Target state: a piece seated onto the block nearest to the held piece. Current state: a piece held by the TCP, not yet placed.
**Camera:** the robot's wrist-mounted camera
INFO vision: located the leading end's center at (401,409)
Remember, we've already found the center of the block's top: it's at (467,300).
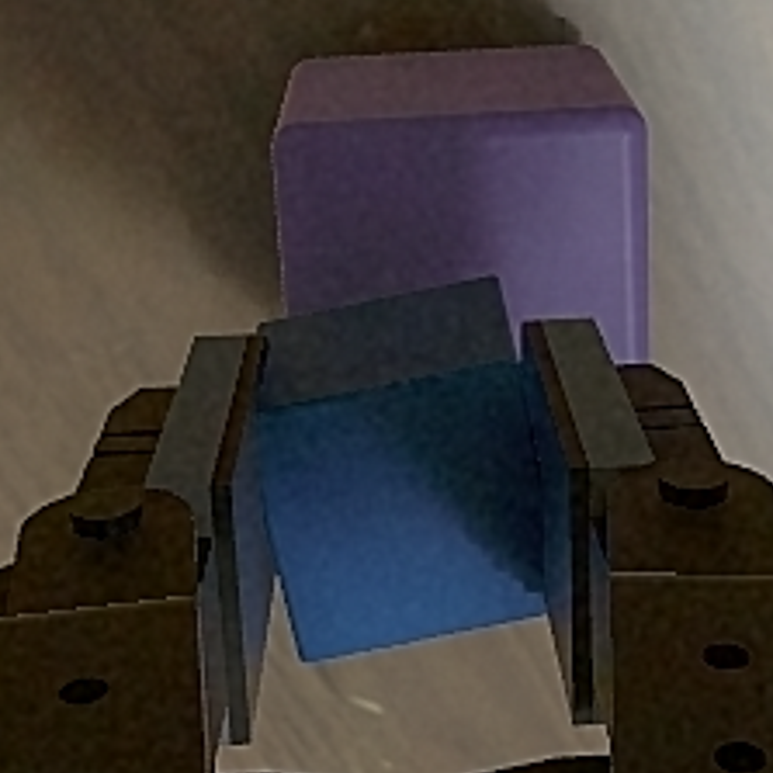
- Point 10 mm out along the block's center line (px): (471,331)
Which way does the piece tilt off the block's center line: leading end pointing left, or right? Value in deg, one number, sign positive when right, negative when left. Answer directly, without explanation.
-1
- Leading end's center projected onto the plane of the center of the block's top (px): (400,348)
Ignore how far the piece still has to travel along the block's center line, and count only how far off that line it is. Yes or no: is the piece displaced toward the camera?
No
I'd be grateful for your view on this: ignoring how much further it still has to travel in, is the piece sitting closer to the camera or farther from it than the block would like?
farther
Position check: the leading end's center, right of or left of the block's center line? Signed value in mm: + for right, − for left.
-7.9
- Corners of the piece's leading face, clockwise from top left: (255,321), (497,271), (542,493), (309,541)
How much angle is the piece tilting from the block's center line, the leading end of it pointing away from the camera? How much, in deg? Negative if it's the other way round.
+1
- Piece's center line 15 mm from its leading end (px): (404,470)
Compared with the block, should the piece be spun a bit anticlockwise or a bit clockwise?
clockwise
